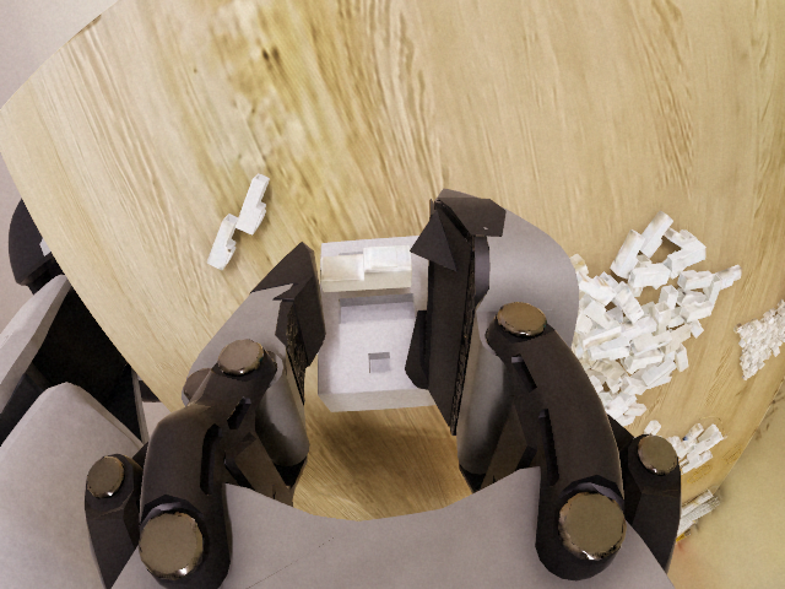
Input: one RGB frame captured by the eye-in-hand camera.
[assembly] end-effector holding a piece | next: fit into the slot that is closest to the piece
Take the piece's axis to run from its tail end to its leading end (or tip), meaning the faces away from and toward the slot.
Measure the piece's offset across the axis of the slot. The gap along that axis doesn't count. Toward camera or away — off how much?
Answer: 0.9 mm toward the camera.

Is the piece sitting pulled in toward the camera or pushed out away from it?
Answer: Pulled in toward the camera, 0.9 mm.

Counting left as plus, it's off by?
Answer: 1.6 mm

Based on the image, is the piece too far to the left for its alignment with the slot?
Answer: Yes
